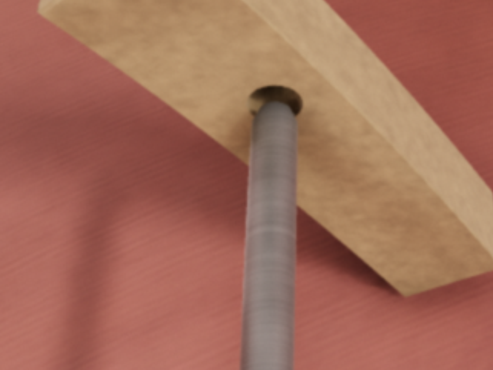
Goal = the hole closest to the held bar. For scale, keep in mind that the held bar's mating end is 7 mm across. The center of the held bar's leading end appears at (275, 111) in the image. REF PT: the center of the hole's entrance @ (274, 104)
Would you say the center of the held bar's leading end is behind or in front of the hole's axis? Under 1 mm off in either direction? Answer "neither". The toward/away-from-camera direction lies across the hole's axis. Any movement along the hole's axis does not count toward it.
Behind
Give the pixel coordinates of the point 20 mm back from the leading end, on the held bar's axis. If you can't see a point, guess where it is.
(271, 208)
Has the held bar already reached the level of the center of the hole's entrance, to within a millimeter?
Yes
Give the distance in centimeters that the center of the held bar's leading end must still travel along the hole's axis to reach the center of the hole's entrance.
0.01 cm
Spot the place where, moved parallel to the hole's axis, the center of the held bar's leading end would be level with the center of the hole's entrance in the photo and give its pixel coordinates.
(275, 111)
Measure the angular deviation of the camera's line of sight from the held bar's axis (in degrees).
45
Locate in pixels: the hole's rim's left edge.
(246, 104)
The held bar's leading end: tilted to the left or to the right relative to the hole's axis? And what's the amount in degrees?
1 degree right
